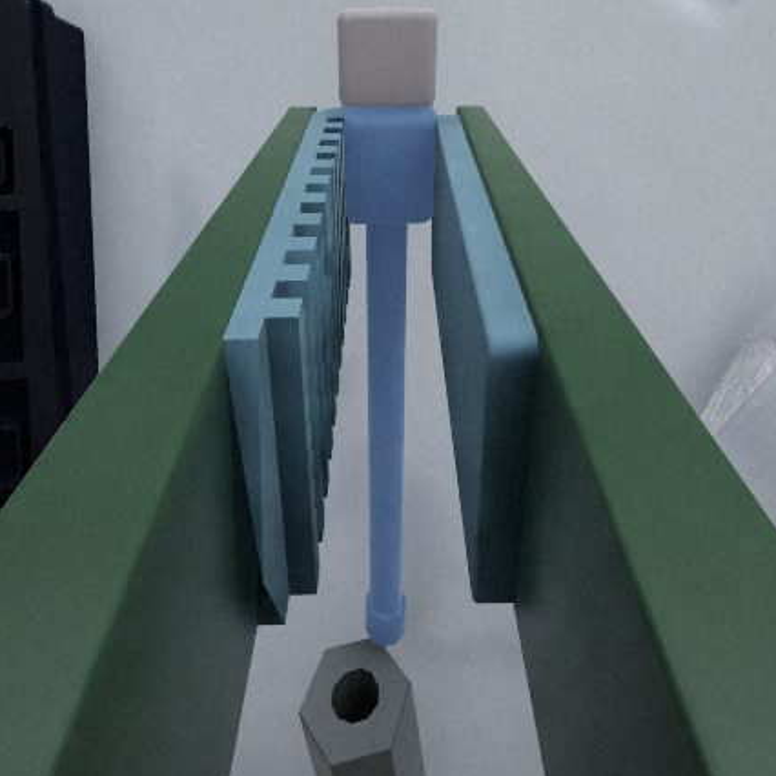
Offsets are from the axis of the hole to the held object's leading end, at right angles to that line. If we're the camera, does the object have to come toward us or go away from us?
toward us
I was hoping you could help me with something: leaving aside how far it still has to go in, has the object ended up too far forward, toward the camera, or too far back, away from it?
back
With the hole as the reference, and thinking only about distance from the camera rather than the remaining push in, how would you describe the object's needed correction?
Closer to the camera
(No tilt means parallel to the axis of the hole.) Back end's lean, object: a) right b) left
a
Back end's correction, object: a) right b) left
b
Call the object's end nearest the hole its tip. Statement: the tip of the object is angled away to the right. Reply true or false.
false
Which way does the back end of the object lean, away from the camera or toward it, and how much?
Toward the camera, 2 degrees.
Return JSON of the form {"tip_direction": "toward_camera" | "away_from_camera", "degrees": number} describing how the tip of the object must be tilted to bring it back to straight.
{"tip_direction": "toward_camera", "degrees": 2}
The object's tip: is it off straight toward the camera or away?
Away, by 2°.
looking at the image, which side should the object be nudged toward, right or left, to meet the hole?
left
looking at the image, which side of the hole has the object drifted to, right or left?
right
